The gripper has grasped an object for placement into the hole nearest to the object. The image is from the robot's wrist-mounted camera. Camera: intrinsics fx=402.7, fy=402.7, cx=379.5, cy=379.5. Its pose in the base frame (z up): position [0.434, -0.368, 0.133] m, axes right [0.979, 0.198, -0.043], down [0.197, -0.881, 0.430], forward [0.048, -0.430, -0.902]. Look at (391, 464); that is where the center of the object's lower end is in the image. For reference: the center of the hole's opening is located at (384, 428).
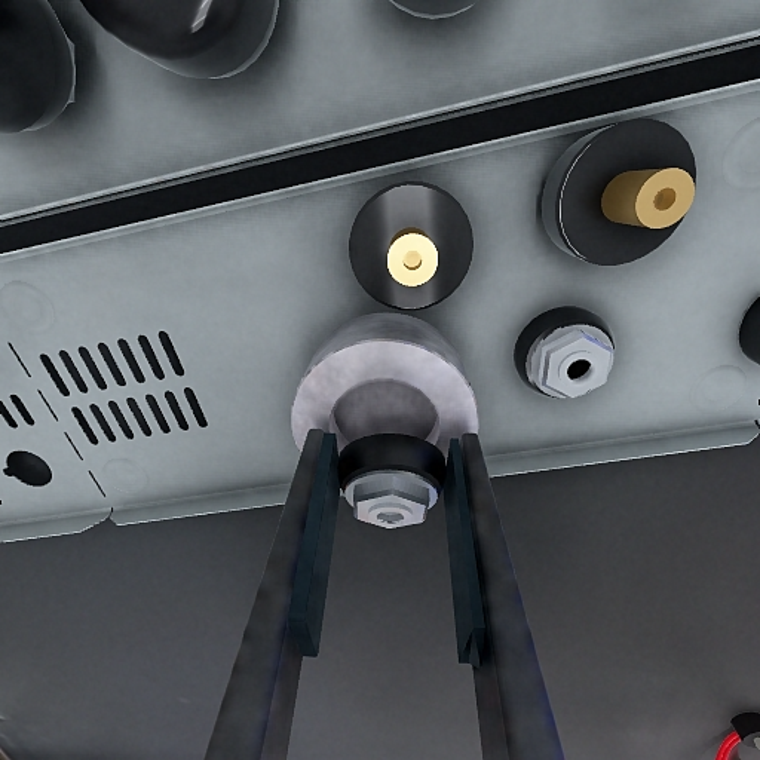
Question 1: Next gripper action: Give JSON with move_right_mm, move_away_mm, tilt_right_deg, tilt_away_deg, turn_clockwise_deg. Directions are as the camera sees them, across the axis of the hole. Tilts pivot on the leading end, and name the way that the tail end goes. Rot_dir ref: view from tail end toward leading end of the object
{"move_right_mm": -2.6, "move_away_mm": -6.1, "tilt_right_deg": 0, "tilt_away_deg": -21, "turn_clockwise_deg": 0}
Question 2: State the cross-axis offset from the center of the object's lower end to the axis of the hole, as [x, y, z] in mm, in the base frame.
[-3.6, 5.6, 0.0]
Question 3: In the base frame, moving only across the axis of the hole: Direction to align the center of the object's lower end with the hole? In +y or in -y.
+y
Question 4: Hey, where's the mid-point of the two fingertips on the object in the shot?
(391, 459)
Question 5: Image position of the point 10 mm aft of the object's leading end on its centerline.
(390, 498)
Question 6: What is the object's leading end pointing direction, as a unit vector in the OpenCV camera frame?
[0.04, -0.73, 0.68]
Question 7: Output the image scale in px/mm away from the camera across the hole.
2.9
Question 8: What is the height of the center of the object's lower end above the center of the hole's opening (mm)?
8.7
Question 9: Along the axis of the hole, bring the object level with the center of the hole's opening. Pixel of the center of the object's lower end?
(392, 446)
